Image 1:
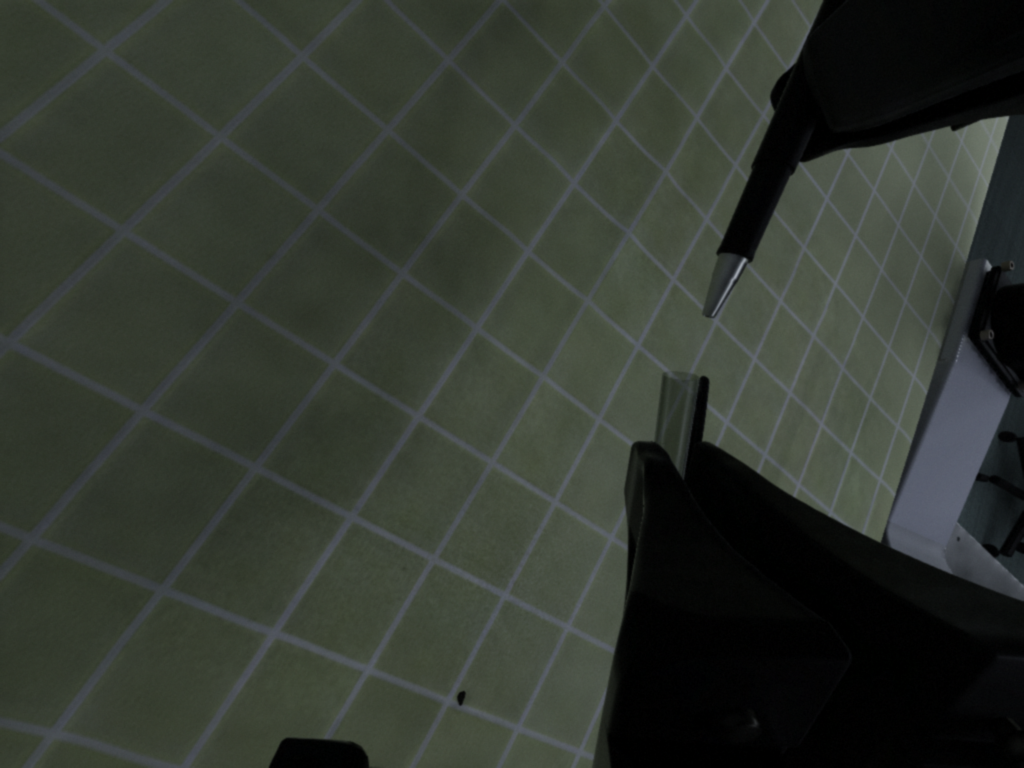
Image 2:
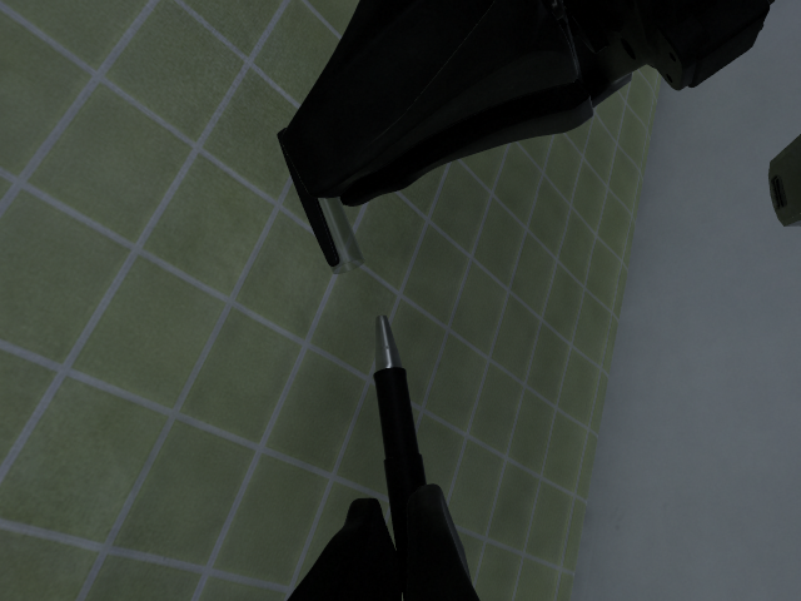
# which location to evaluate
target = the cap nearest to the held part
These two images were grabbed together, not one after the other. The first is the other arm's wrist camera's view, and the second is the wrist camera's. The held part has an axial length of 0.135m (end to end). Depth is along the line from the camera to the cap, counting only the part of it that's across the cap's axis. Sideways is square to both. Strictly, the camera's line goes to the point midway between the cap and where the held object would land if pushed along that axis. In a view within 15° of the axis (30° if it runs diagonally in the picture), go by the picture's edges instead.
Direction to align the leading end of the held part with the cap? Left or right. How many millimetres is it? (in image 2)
3 mm left

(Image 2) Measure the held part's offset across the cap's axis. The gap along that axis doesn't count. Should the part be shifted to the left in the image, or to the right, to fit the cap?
It should be shifted to the left.

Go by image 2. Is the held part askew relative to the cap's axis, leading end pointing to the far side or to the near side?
Far side

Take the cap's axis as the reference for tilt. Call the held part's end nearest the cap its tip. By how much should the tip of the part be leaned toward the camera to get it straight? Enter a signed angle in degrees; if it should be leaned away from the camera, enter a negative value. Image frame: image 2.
14°

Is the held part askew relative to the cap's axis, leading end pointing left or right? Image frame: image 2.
Right

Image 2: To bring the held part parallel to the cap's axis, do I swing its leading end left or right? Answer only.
Left

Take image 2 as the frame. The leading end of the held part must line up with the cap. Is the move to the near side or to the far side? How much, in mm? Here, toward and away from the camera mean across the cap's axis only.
5 mm to the far side

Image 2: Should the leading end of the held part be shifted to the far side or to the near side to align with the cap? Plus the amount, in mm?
5 mm to the far side
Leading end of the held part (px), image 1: (707, 316)
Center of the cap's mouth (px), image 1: (680, 375)
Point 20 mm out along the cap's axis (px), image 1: (690, 303)
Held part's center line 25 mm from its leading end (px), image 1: (750, 219)
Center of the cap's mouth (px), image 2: (349, 266)
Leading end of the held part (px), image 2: (381, 316)
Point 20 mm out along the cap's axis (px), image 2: (375, 332)
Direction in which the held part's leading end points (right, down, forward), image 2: [-0.15, -0.91, 0.39]
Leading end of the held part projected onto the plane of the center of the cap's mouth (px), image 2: (357, 258)
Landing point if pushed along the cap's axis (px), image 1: (697, 380)

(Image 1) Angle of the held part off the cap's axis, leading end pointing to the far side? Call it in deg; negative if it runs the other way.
-12

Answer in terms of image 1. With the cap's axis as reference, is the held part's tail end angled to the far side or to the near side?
Far side
